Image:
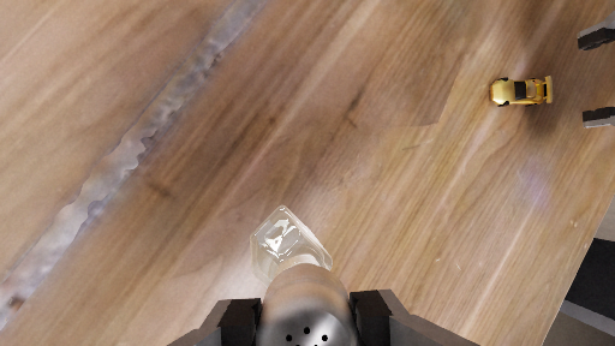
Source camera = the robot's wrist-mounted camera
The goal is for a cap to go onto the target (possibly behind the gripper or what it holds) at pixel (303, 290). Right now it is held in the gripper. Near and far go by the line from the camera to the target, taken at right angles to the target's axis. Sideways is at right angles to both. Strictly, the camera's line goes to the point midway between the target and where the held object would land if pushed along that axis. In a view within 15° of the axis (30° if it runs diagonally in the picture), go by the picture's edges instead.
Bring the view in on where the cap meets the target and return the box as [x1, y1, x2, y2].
[200, 156, 390, 346]
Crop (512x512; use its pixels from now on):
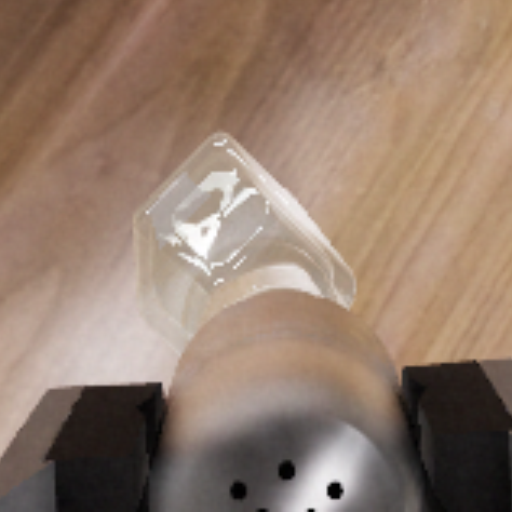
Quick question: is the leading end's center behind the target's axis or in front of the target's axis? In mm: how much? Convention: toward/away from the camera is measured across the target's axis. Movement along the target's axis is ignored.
4.4 mm in front
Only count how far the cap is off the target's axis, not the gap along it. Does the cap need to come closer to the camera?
No.
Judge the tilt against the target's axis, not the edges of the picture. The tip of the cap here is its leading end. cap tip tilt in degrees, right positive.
12
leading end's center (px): (285, 407)
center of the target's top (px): (278, 361)
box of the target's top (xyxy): [190, 274, 361, 450]
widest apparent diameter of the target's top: 185 px
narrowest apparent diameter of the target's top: 164 px
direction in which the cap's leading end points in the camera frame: [-0.01, -0.01, 1.00]
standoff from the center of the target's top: 18.6 mm
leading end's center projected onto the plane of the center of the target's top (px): (261, 343)
